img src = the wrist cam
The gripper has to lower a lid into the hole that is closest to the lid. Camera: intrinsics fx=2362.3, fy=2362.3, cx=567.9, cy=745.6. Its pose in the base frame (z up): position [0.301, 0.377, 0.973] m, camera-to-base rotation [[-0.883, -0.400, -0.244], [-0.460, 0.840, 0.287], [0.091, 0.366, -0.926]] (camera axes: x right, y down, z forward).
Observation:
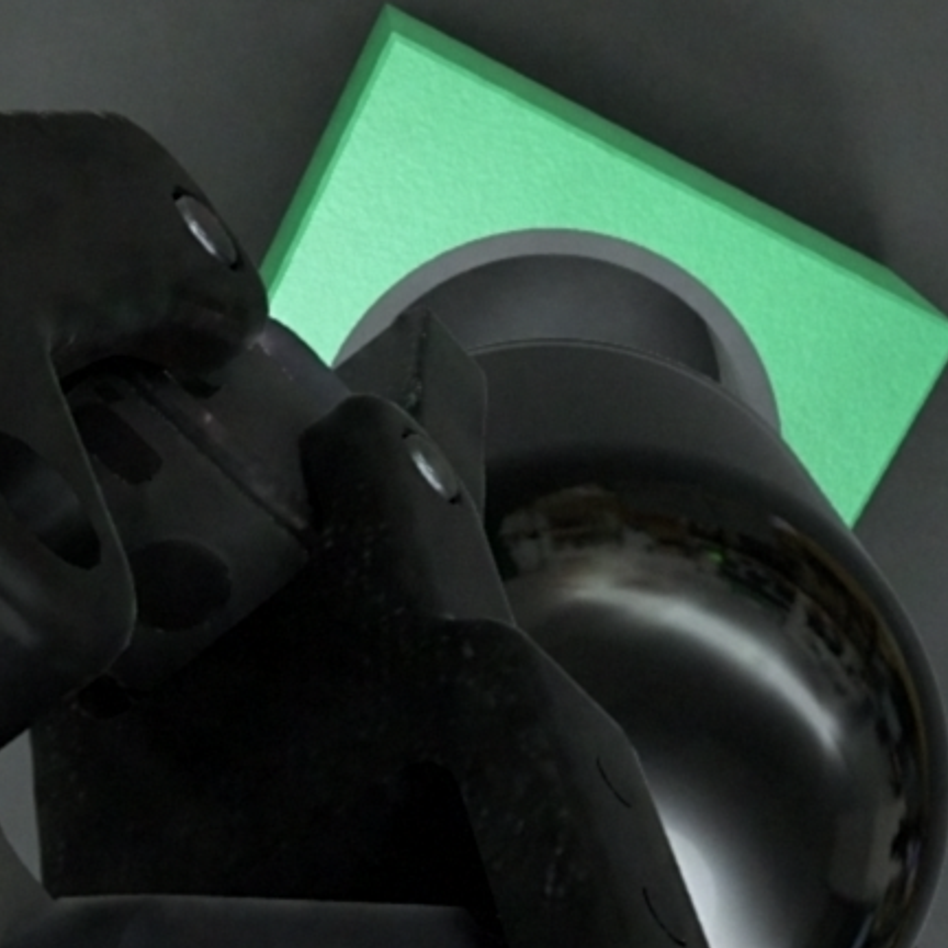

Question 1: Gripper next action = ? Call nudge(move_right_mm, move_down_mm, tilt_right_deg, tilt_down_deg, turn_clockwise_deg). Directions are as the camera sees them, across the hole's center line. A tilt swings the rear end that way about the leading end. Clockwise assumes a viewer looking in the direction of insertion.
nudge(8.0, 10.6, -1, 0, 0)

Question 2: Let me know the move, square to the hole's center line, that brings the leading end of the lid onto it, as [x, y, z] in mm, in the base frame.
[-12.0, 5.7, 0.0]

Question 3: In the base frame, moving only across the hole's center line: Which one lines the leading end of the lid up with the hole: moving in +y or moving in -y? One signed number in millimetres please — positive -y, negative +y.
-5.7

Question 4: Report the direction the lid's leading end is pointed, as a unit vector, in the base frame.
[0.01, 0.00, -1.00]

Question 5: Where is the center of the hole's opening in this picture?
(547, 468)

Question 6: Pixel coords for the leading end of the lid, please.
(547, 643)

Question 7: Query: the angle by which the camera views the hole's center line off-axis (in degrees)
16

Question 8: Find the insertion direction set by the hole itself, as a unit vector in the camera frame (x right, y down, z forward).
[-0.09, -0.37, 0.93]

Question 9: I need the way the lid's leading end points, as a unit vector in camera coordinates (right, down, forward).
[-0.10, -0.37, 0.93]

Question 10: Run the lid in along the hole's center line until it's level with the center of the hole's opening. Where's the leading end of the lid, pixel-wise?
(482, 386)

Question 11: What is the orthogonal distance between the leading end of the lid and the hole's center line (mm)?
13.3
